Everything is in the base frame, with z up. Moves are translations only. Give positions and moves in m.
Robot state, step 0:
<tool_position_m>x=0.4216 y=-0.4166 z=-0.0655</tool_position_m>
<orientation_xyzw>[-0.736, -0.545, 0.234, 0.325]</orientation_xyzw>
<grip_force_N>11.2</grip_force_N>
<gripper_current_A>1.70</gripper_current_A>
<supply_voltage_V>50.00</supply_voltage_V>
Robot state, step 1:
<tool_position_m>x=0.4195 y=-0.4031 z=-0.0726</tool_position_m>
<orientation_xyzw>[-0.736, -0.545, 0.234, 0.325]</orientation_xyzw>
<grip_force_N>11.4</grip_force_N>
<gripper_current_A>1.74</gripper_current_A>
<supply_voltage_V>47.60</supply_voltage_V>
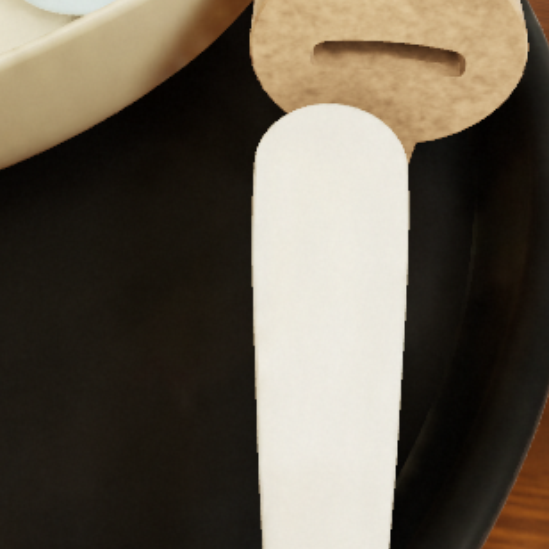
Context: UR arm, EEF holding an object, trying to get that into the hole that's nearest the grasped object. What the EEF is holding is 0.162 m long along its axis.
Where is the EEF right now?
x=0.4195 y=-0.4031 z=-0.0726
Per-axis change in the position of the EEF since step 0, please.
x=-0.0021 y=0.0135 z=-0.0071
